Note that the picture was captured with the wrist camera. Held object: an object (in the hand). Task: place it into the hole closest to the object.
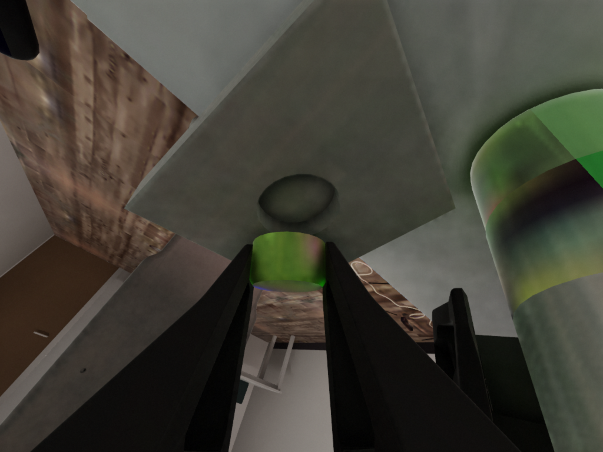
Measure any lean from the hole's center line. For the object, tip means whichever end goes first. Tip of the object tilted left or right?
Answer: Right
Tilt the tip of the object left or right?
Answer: Left
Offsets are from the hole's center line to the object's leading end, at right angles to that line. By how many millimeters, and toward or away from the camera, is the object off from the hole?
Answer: 12 mm away from the camera.
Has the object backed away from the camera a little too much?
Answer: Yes
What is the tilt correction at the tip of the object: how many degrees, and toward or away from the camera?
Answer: 18° away from the camera
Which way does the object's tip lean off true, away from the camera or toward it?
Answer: Toward
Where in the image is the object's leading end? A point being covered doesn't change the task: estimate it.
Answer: x=289, y=245
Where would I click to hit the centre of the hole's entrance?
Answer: x=299, y=210
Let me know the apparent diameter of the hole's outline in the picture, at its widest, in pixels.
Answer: 85 px
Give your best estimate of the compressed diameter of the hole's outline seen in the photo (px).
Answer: 63 px
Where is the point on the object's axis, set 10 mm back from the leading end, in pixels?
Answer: x=288, y=269
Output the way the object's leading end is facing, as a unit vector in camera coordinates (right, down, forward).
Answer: [0.02, -0.91, 0.42]
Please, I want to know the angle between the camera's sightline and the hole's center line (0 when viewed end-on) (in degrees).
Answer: 43 deg
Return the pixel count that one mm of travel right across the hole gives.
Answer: 2.4
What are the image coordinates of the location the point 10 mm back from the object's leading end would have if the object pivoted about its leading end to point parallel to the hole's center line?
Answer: x=291, y=265
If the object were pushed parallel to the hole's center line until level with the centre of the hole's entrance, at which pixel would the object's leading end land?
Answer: x=287, y=231
